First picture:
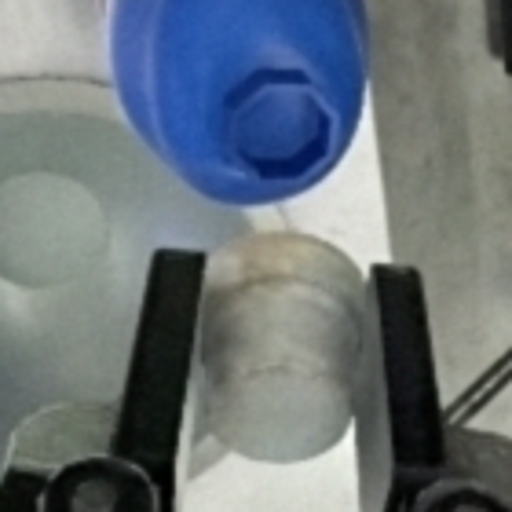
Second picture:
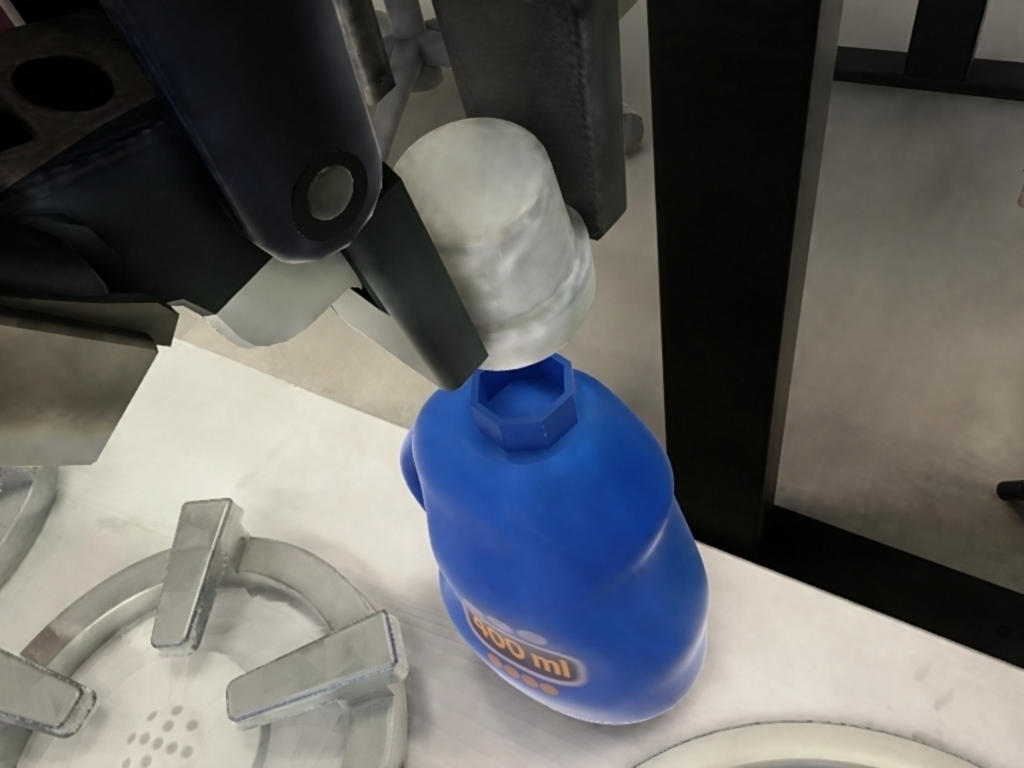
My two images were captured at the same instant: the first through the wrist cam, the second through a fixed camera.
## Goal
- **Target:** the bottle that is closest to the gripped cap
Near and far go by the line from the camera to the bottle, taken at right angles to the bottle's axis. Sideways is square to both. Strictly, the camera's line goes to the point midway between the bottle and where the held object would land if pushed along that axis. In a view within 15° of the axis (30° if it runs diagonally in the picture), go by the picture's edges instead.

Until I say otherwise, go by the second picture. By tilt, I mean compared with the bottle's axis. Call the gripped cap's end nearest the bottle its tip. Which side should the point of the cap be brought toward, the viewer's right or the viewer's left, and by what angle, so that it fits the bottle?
The viewer's left, 4°
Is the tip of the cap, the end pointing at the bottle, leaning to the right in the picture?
Yes
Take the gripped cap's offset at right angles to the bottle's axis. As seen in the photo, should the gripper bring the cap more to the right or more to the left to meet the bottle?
It should bring it more to the left.
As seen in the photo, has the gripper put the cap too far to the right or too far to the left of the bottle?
It has put it too far to the right.
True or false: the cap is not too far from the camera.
True
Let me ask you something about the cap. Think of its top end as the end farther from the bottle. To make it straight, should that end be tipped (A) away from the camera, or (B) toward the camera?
A
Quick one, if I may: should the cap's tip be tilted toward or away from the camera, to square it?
Toward
